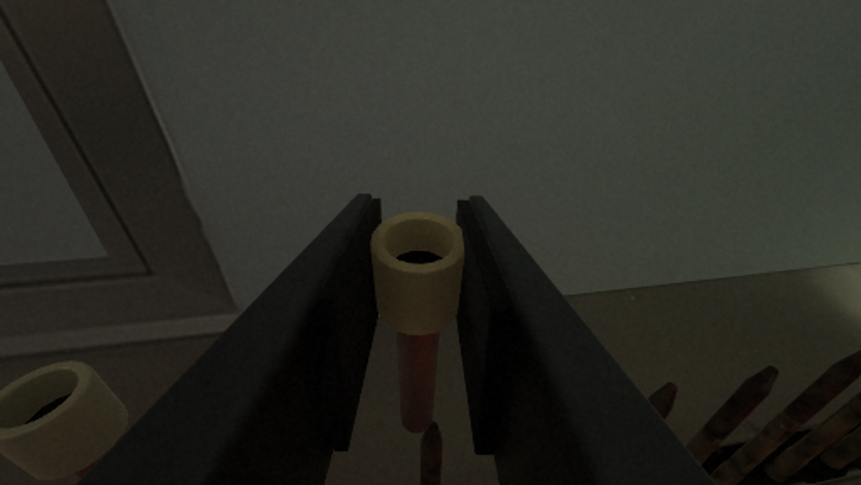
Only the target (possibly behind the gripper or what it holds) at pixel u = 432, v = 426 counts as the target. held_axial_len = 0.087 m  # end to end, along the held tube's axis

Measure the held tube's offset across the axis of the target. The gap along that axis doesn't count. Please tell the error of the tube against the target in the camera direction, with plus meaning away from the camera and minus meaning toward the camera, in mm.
+3.4 mm
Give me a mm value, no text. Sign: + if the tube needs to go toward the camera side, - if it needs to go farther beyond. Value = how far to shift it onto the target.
3.4
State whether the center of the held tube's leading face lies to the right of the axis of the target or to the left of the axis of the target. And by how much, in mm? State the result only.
Left, 6.0 mm
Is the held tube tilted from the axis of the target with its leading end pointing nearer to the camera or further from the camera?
Further
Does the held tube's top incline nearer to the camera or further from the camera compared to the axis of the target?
Nearer
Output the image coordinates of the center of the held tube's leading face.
(416, 416)
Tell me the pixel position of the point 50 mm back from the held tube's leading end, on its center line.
(417, 337)
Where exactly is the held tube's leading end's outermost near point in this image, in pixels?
(416, 433)
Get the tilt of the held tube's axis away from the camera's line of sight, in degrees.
24 degrees
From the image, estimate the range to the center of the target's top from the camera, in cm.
14.5 cm
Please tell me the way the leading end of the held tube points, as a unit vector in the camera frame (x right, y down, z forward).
[-0.03, 0.77, 0.63]
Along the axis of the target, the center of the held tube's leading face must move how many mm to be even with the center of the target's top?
0.6 mm
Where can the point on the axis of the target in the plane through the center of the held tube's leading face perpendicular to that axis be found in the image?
(432, 425)
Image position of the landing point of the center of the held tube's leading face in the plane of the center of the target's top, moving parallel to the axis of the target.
(416, 417)
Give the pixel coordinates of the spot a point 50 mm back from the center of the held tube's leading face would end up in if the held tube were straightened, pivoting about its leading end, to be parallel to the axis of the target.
(416, 325)
